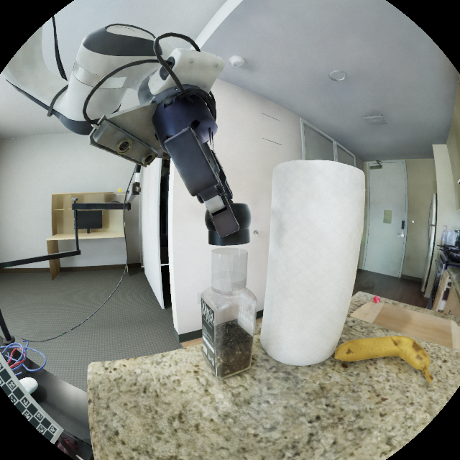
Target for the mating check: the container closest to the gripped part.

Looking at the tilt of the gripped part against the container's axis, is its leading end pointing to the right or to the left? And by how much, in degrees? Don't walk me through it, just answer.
4.0 degrees right
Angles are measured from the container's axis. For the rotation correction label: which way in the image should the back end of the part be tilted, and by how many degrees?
Right, 4.0°
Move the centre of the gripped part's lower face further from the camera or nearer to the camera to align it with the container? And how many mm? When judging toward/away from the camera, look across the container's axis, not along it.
Hard to tell from this view: somewhere between 11.0 mm nearer and 12.0 mm further. I'd look again from closer, or from another side.
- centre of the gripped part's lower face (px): (229, 242)
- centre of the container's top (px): (229, 250)
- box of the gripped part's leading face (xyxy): [208, 239, 250, 245]
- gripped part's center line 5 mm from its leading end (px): (229, 238)
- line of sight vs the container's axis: 78.1 degrees
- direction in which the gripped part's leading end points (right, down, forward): [0.04, 1.00, 0.07]
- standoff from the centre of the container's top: 9.8 mm
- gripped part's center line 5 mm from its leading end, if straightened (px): (229, 238)
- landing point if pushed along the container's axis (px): (229, 251)
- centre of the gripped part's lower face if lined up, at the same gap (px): (229, 242)
